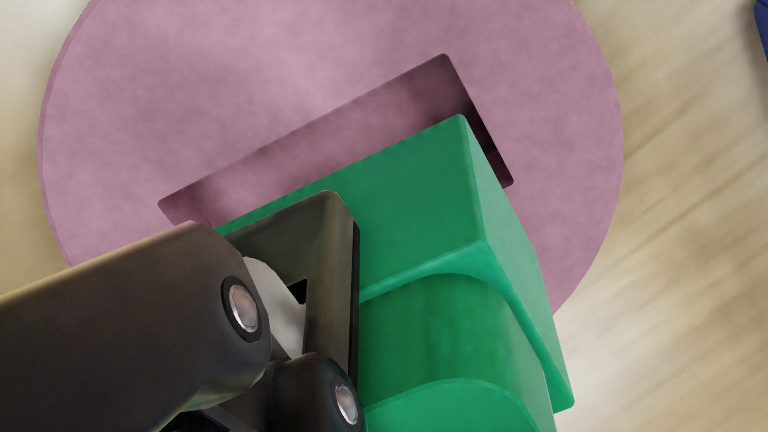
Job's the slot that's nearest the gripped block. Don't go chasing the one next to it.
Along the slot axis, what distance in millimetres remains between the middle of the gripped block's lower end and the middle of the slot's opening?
24 mm
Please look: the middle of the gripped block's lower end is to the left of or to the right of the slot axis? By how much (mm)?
0 mm
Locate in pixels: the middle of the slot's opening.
[336, 192]
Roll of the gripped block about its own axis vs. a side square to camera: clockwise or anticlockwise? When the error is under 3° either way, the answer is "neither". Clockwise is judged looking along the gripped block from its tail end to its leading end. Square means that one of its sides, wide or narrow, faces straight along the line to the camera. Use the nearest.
Anticlockwise
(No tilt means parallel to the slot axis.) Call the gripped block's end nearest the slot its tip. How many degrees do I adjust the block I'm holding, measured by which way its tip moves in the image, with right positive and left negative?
-3°
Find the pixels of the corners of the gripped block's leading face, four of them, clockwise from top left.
[135, 264], [462, 111], [538, 256], [232, 385]
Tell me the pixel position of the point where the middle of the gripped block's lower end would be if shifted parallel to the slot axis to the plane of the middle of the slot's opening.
[334, 191]
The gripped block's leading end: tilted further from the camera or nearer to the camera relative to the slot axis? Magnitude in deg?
Further, 1°
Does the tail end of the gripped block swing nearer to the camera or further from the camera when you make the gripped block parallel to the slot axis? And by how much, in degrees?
Further, 1°
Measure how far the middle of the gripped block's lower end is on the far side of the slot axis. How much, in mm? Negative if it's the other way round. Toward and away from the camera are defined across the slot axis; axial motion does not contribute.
0
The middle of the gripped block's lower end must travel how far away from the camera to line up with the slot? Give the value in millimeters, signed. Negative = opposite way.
0
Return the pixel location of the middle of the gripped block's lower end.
[336, 260]
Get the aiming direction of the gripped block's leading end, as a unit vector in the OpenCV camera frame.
[0.00, -0.51, 0.86]
